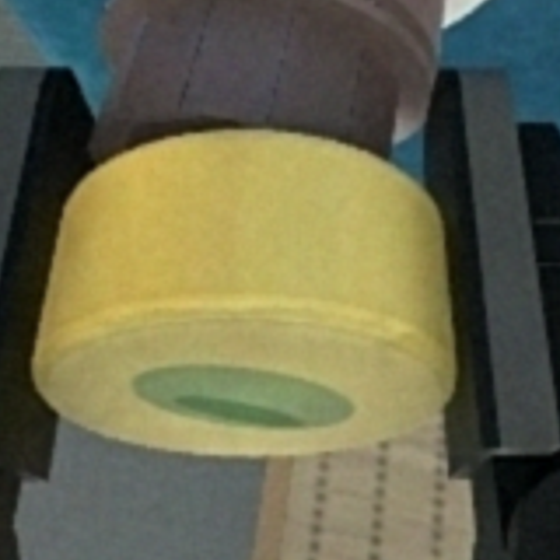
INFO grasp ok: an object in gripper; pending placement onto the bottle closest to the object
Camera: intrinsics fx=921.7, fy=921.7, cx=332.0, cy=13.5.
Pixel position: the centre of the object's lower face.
(255, 228)
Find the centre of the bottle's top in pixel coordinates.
(235, 188)
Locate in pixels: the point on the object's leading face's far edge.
(238, 304)
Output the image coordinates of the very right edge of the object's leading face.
(435, 243)
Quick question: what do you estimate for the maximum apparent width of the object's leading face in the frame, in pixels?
377 px
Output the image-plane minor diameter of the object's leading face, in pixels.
181 px
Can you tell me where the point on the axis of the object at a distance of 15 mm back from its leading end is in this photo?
(247, 368)
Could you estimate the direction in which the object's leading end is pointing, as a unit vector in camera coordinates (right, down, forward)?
[-0.01, -0.76, 0.65]
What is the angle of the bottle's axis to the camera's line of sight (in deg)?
68°
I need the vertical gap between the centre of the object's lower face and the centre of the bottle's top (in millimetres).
5.4 mm
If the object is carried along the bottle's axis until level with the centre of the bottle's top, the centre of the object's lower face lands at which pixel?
(266, 182)
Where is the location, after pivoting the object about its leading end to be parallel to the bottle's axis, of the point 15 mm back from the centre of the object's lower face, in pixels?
(222, 371)
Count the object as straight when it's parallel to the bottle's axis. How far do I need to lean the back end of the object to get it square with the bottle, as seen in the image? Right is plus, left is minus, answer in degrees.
-9°
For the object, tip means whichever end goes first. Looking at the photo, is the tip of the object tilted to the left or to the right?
To the left.
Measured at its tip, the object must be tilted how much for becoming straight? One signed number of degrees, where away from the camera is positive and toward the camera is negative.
-8°
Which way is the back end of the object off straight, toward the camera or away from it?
Toward the camera, by 8°.
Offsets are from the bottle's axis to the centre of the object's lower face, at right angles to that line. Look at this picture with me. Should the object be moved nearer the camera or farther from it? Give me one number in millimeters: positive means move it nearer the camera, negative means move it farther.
-3.6 mm
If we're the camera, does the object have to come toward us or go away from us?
away from us
